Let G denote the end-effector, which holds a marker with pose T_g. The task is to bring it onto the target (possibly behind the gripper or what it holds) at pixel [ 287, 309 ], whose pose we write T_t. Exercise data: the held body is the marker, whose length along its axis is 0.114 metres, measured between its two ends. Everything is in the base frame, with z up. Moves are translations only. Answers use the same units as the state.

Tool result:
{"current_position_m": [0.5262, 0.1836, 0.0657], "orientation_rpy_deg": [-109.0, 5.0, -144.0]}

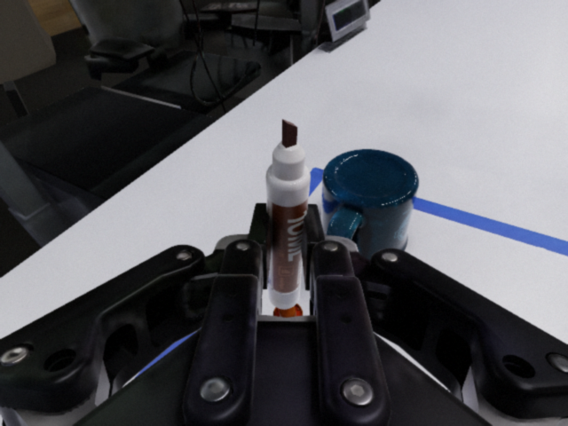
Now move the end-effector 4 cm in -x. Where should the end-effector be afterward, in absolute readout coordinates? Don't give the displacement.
[0.4862, 0.1836, 0.0657]
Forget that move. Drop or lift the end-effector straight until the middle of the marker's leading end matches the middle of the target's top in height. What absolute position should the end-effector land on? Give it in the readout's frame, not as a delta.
[0.5262, 0.1836, 0.0472]
